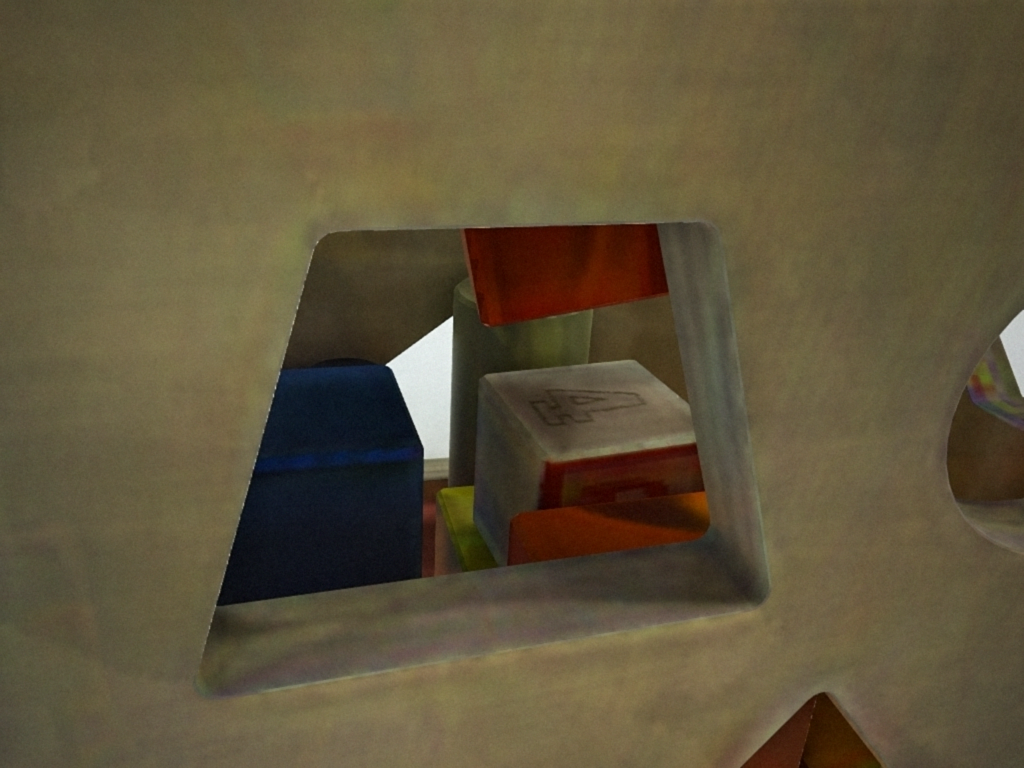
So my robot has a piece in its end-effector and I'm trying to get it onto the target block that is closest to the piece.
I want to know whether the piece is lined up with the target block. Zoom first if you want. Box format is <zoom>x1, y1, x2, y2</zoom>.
<zoom>410, 150, 750, 490</zoom>
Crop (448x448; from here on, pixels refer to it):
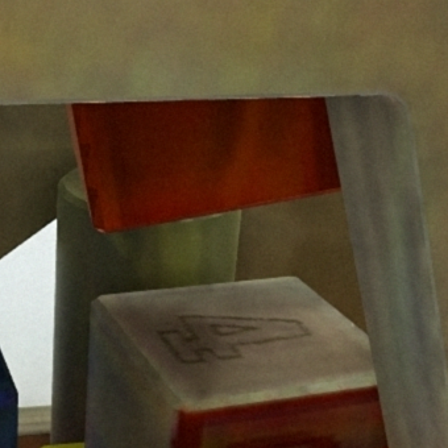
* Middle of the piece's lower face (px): (211, 166)
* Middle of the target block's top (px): (202, 336)
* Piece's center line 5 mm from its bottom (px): (206, 123)
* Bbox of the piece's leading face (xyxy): [73, 106, 379, 239]
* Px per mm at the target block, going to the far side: 3.7
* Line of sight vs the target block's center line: 65°
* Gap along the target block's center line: 19.7 mm
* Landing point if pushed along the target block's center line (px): (197, 325)
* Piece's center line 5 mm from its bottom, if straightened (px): (215, 122)
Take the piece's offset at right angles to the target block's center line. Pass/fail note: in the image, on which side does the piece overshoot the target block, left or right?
Left
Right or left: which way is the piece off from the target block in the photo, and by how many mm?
Left, 0.7 mm
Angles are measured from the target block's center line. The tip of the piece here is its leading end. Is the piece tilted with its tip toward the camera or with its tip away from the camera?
It's tilted 4° with its tip away from the camera.
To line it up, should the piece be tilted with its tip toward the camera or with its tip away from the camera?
Tilt it 4° with its tip toward the camera.
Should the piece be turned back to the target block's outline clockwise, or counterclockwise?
counterclockwise
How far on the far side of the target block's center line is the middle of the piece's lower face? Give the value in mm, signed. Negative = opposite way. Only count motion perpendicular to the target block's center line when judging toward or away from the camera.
2.8
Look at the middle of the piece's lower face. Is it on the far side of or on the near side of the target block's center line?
Far side
